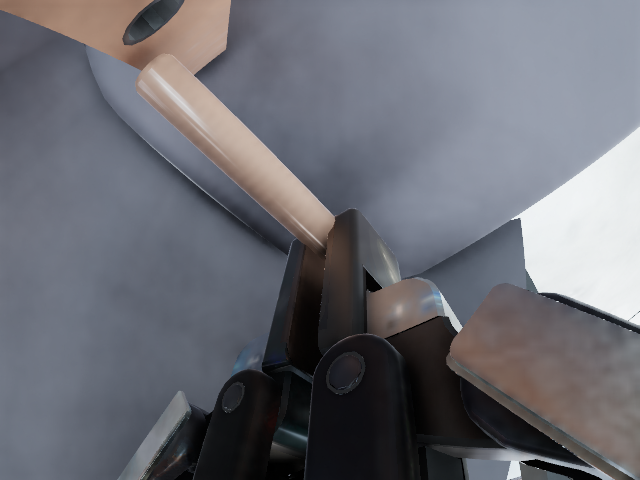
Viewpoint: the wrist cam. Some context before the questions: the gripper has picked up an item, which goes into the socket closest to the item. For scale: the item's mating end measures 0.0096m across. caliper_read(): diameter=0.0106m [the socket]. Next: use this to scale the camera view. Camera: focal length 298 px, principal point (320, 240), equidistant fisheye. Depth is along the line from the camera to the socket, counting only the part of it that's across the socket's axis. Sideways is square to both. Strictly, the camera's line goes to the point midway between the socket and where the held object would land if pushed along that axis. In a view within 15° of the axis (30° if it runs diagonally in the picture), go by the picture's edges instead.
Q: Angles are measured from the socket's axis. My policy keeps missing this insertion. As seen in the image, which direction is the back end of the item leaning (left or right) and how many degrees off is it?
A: Right, 5 degrees
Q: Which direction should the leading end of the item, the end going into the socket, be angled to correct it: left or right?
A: right
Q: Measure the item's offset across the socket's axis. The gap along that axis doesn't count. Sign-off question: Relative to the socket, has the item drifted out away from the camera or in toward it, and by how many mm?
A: Out away from the camera, 7.6 mm
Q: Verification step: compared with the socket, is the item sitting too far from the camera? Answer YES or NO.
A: YES
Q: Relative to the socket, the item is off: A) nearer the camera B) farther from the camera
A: B
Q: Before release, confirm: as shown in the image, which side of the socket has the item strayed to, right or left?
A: Left
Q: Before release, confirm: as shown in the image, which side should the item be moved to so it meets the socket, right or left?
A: Right
